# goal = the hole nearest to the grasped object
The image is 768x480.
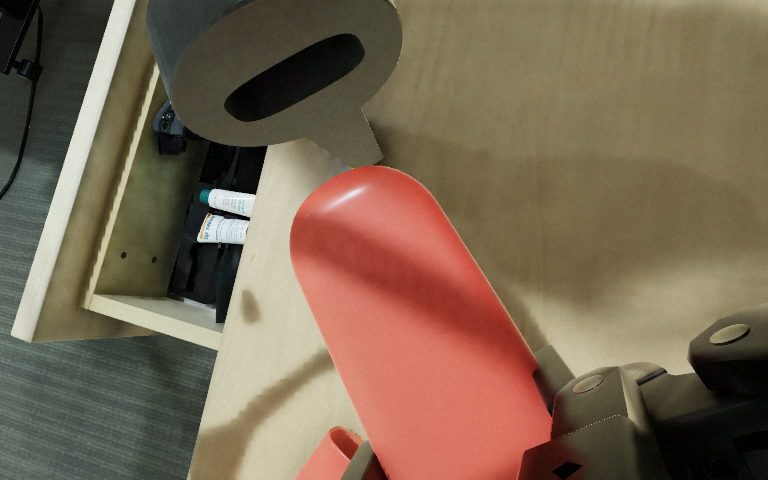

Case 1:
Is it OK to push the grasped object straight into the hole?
No. Tilt the grasped object's tail end 5° left and 7° towards the camera, pivoting on its leading end. Move the grasped object 0.6 mm right and 1.7 mm towards the camera. Then slide it straight in.
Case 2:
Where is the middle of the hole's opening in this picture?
(295, 80)
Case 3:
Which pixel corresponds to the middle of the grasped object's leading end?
(334, 180)
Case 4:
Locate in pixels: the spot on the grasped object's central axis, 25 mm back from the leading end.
(385, 275)
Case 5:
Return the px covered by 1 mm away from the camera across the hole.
2.5
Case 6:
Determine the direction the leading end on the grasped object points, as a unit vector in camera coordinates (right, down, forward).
[-0.47, -0.88, 0.11]
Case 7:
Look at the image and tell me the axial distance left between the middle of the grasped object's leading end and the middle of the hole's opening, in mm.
26.8
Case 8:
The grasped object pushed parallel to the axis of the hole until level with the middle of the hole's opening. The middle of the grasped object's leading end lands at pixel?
(294, 85)
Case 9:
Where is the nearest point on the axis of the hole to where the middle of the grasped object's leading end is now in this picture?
(336, 176)
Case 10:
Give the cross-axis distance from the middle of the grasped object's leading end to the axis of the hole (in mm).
1.8
